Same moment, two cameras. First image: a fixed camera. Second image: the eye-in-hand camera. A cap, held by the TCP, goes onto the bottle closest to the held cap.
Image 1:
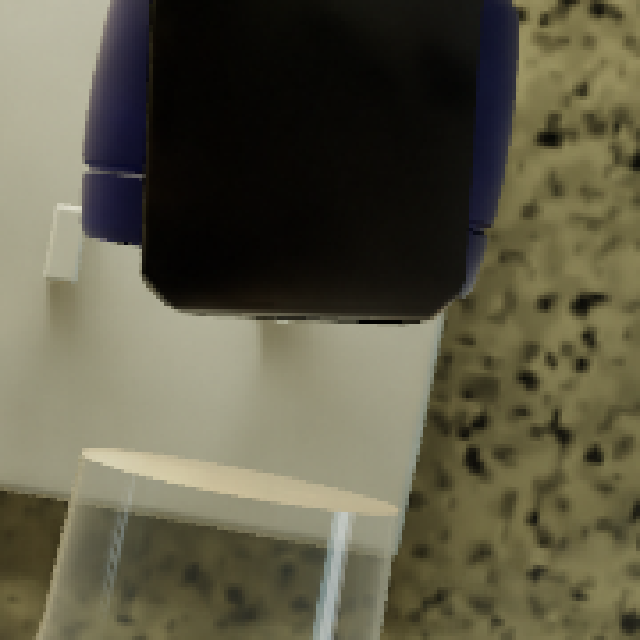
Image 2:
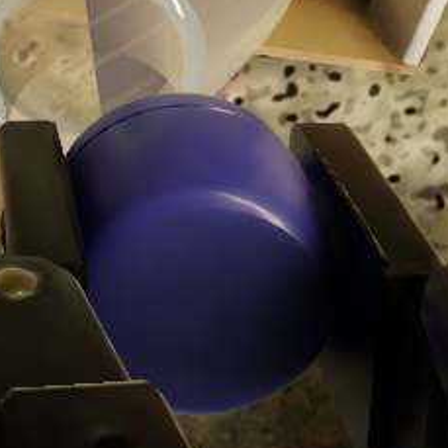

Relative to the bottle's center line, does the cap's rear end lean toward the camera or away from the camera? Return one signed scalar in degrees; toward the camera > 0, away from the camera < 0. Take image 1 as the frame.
-1.4
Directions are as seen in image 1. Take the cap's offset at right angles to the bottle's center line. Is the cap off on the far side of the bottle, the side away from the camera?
Yes
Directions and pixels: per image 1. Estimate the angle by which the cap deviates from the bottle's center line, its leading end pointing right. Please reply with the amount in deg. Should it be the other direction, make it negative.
+1.4
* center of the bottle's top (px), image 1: [239, 480]
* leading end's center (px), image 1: [274, 267]
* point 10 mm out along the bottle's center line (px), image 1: [266, 341]
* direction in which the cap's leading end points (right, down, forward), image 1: [-0.16, 0.98, 0.15]
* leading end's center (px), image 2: [173, 197]
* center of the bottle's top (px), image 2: [97, 132]
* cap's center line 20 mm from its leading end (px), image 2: [201, 301]
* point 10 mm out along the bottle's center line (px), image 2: [103, 174]
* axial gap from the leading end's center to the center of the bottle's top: 15.0 mm
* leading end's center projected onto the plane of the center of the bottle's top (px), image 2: [159, 131]
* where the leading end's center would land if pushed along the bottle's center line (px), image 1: [236, 469]
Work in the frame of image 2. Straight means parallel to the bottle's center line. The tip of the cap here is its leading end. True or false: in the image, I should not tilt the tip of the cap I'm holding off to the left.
True
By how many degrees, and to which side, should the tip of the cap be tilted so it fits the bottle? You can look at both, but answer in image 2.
1.7° to the right
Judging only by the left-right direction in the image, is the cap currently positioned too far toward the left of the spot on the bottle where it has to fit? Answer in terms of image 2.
No
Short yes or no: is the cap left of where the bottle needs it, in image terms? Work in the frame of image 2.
No
